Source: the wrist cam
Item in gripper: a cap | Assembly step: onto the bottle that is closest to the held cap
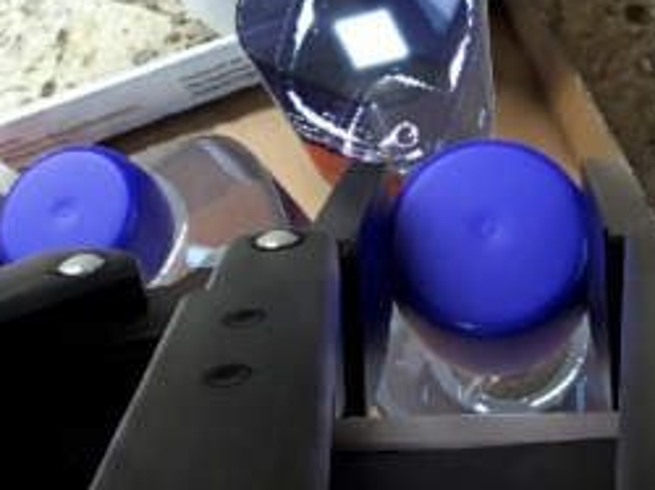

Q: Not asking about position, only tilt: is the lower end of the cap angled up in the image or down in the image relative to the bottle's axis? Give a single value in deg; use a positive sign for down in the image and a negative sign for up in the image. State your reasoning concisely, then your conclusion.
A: Lower end at [493, 280]
20 mm back along its center line: [488, 233]
If it were straight, that would be at [487, 251]
The difference has a component of 18.0 px up in the image
At about 7.34 px/mm, that's 18.0 / 7.34 = 2.5 mm
Its back end leans asin(2.5 / 20) = 7° that way, so its lower end points down in the image
Answer: 7
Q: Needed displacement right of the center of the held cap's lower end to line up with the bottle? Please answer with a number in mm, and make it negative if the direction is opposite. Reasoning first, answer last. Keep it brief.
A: Lower end at [493, 280], bottle at [501, 312]
Gap along the axis ≈ 30.0 mm
Pushed straight on, it lands at [501, 313]
Its miss has a component of 0.5 px left
Scale that way ≈ 5.43 px/mm
Offset = 0.5 / 5.43 = 0.1 mm
Answer: 0.1
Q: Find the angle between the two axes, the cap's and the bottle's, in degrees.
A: 7°
